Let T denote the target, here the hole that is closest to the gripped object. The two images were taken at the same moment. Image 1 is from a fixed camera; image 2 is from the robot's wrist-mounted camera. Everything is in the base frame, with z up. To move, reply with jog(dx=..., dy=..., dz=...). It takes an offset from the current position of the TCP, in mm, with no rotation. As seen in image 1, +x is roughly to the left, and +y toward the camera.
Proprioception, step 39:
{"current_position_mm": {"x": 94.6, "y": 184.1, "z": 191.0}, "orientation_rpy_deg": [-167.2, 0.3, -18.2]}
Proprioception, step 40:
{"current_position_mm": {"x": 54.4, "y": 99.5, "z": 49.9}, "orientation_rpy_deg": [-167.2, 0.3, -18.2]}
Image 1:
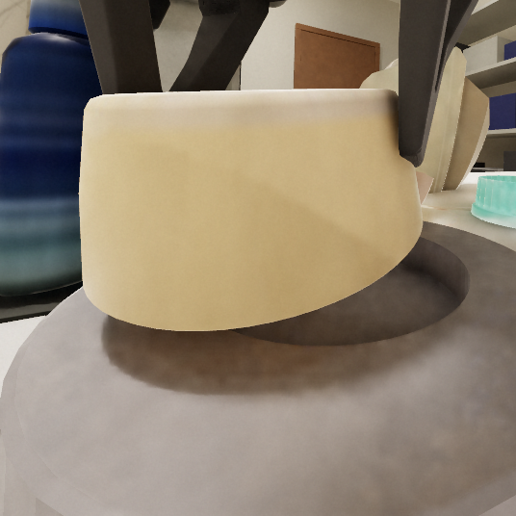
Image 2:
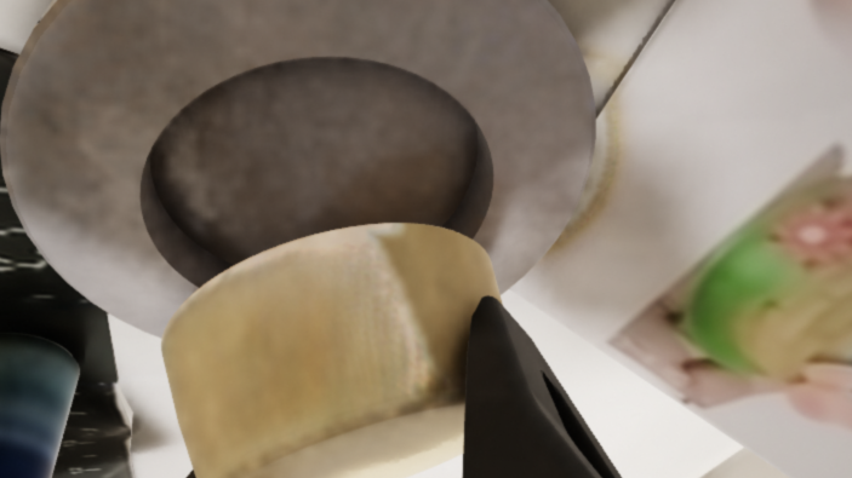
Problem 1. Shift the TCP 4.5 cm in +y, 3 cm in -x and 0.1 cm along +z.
jog(dx=-30.0, dy=45.0, dz=1.0)
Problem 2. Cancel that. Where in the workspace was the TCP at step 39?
{"x": 94.6, "y": 184.1, "z": 191.0}
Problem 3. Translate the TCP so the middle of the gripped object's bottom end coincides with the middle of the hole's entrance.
jog(dx=-13.5, dy=-9.3, dz=-14.0)
